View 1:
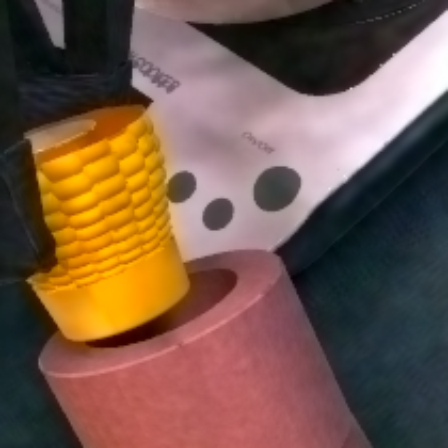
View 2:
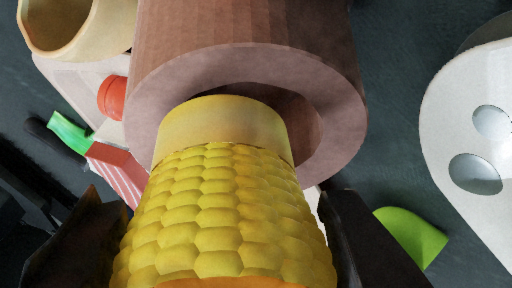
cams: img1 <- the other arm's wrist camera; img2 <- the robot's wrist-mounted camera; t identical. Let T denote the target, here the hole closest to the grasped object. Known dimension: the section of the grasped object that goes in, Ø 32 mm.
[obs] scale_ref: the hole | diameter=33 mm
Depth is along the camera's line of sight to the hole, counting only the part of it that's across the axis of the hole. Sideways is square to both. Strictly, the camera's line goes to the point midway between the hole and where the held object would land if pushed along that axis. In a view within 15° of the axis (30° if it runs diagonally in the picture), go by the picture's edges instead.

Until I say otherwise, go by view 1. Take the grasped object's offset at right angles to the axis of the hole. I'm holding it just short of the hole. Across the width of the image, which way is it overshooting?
To the left.
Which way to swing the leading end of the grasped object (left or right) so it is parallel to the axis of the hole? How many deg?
Right, 1°
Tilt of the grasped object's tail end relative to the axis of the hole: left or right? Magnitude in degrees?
Right, 1°
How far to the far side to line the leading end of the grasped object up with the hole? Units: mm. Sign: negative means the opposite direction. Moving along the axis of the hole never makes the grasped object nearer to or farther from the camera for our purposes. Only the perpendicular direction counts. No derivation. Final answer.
2.0
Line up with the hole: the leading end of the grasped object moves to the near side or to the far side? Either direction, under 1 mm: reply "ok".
Far side
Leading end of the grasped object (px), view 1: (128, 310)
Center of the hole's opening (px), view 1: (162, 306)
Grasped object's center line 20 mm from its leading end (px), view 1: (88, 225)
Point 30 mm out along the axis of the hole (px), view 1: (100, 182)
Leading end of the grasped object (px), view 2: (222, 135)
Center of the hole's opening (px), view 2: (246, 136)
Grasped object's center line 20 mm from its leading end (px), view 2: (223, 221)
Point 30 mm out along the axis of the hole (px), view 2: (250, 265)
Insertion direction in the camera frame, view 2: [-0.04, -0.79, 0.61]
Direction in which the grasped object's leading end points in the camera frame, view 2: [-0.04, -0.80, 0.60]
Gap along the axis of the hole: 3.1 mm
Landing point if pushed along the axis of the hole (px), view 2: (222, 123)
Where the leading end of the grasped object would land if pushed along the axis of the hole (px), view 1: (135, 322)
